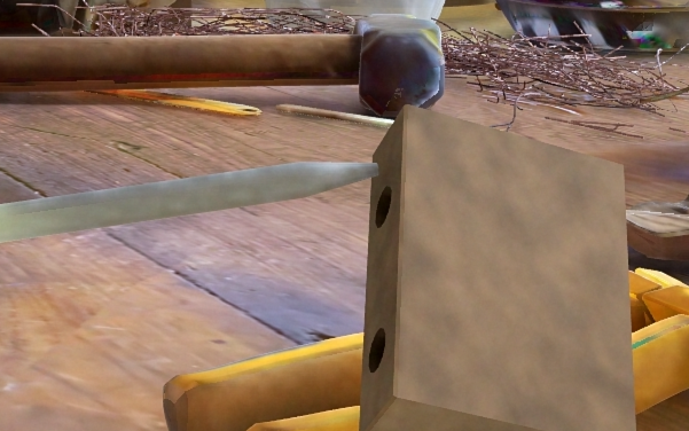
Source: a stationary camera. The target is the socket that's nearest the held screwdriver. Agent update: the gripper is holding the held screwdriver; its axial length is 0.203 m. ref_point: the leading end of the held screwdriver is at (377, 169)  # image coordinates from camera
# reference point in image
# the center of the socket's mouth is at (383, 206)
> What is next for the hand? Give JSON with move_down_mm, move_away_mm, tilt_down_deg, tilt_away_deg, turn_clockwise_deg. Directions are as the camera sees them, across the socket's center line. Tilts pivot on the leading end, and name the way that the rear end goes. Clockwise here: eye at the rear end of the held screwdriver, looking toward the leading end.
{"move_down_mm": 5.3, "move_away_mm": 0.2, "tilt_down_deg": -22, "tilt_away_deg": -1, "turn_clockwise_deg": 0}
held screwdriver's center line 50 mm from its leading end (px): (47, 214)
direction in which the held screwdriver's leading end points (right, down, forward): [0.96, -0.16, 0.22]
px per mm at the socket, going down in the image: 6.5
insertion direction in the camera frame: [0.93, 0.22, 0.29]
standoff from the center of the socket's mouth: 2.5 mm
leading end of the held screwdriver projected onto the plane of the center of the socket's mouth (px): (392, 173)
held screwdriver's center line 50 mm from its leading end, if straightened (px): (53, 82)
